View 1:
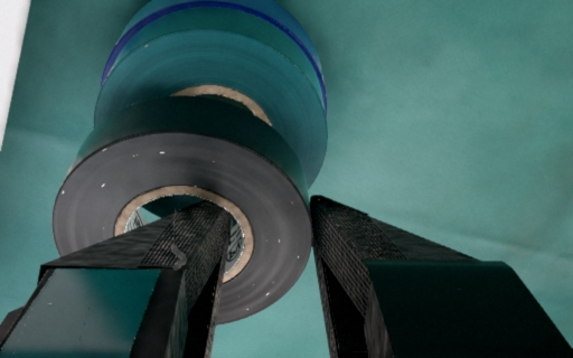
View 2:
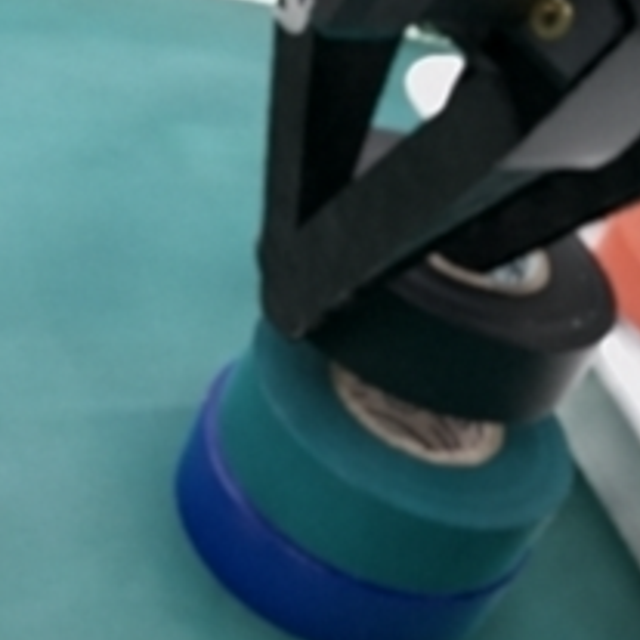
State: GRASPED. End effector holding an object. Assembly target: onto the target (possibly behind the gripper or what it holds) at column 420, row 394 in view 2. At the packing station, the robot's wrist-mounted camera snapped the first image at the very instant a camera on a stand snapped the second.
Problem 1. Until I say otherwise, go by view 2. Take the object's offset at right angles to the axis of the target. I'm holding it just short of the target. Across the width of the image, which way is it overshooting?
To the left.
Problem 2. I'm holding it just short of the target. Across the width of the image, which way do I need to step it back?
To the right.
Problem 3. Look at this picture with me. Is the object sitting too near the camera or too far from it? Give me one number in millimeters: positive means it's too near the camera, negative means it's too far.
-11.2 mm
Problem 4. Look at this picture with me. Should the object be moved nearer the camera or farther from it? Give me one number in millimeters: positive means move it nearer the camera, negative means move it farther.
+11.2 mm
